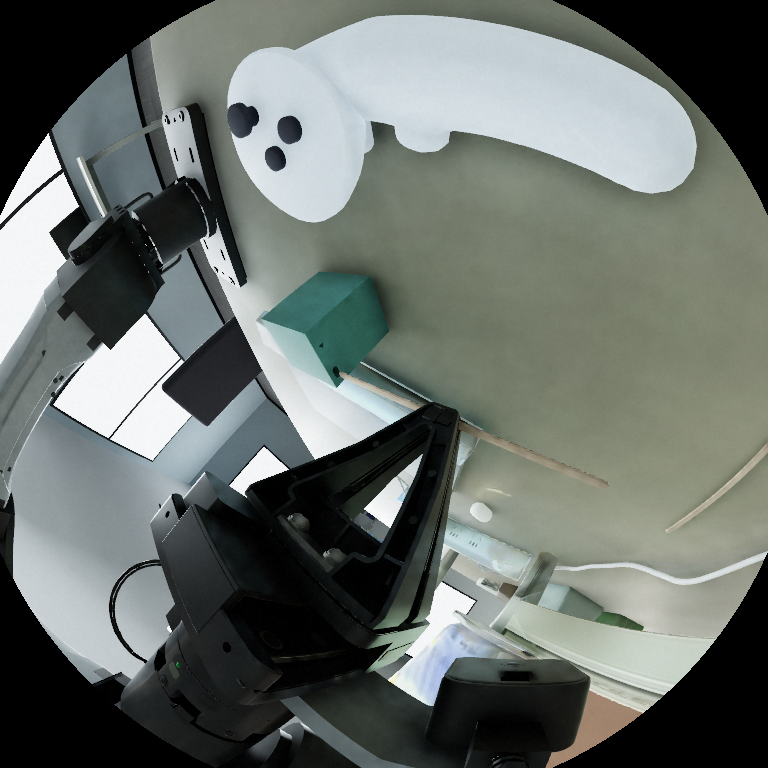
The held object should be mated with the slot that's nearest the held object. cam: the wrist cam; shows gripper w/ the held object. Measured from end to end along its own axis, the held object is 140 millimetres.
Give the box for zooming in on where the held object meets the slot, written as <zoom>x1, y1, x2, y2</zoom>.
<zoom>290, 320, 390, 420</zoom>
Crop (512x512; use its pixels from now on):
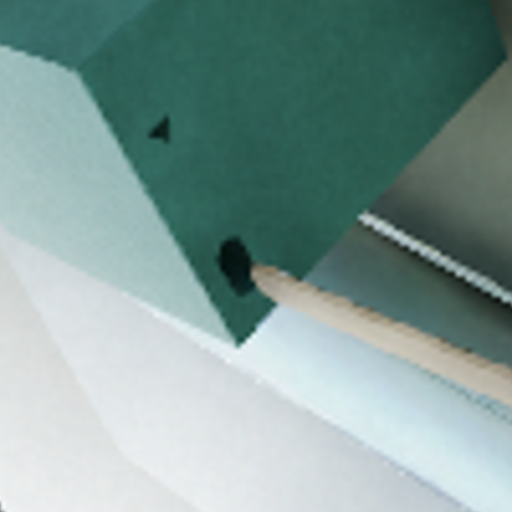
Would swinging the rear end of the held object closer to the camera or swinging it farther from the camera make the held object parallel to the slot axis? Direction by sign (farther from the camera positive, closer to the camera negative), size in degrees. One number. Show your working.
If it were straight, the held object would be seen about 47° from end-on
It's seen about 41° from end-on
Its rear end leans 47 - 41 = 6° closer to the camera, so its leading end points farther from the camera
Final answer: 6
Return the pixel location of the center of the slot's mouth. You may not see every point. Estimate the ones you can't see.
(238, 267)
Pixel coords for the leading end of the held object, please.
(256, 276)
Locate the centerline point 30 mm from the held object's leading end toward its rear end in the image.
(444, 357)
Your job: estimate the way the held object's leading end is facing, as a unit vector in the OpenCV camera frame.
[-0.71, -0.28, 0.65]
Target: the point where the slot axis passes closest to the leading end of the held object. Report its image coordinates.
(256, 275)
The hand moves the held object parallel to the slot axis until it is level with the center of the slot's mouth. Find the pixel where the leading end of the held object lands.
(238, 268)
